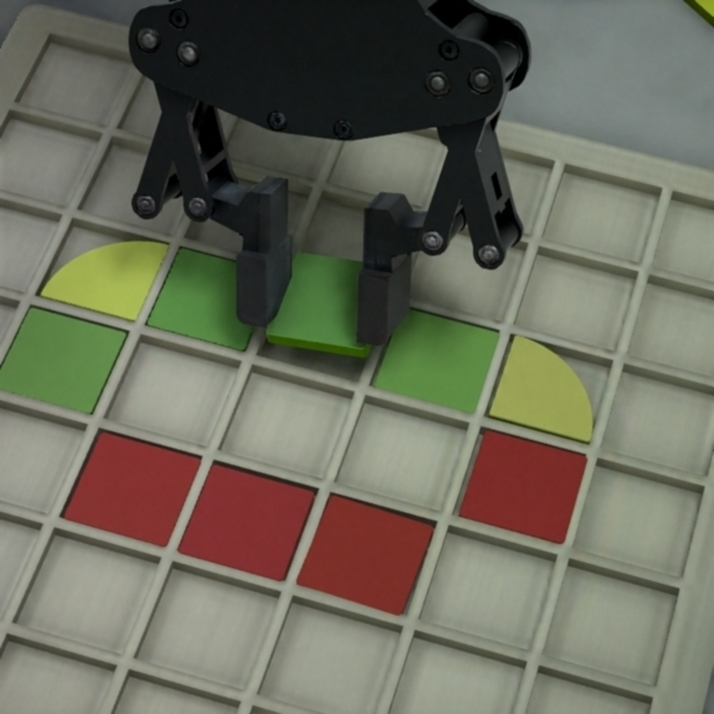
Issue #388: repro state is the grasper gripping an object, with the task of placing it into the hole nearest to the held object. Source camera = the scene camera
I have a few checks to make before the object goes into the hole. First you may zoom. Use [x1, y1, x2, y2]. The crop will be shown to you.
[130, 180, 410, 460]
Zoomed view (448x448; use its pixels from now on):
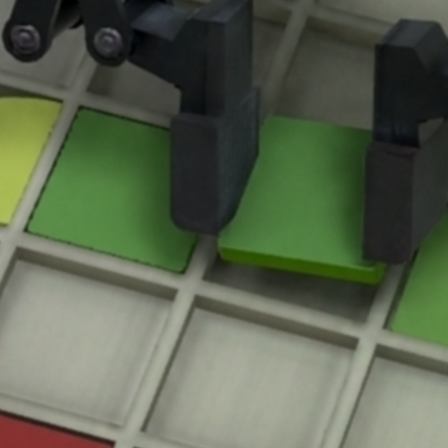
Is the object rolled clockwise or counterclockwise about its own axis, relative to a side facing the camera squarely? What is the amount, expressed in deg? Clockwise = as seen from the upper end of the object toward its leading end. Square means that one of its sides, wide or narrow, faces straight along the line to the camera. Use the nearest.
clockwise, 29 deg
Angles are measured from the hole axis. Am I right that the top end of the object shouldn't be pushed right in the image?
No
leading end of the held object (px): (323, 204)
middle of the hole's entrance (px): (308, 235)
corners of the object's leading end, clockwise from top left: (269, 128), (425, 151), (378, 284), (219, 259)
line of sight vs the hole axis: 36 deg
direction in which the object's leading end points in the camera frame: [0.15, 0.58, 0.80]
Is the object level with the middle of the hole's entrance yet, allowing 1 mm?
no
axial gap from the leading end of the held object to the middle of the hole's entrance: 9.1 mm
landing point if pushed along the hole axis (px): (321, 239)
